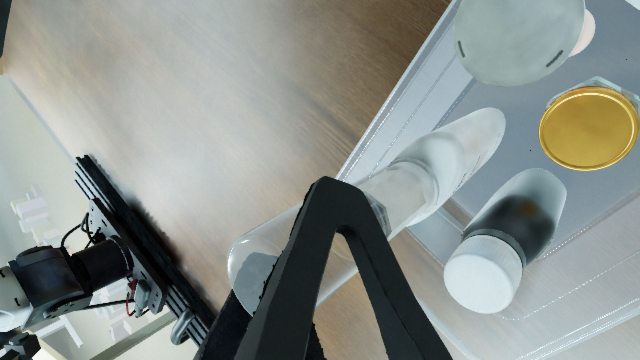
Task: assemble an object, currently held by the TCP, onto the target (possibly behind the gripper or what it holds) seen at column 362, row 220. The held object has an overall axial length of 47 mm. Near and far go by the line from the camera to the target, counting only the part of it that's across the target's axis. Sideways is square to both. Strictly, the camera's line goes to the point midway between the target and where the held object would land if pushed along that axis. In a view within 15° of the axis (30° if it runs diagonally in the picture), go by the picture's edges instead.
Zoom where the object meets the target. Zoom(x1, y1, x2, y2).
zoom(210, 90, 430, 310)
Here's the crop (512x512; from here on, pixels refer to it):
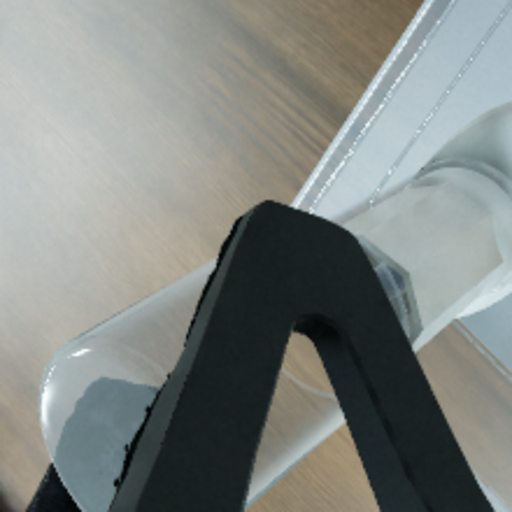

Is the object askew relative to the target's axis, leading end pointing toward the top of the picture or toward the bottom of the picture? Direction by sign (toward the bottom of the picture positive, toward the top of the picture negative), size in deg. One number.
-1

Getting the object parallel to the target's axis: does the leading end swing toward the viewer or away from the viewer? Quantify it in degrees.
0°

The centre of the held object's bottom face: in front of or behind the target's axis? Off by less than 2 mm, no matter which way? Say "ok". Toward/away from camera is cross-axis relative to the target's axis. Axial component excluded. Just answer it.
in front

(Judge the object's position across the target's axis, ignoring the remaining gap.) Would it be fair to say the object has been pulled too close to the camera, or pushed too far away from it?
pulled

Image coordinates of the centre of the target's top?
[355, 303]

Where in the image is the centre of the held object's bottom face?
[320, 310]

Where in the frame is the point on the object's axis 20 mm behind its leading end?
[246, 362]

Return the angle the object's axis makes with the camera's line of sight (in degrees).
41

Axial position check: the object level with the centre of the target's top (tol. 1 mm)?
no

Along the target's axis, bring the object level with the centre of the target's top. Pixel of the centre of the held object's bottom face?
[358, 284]
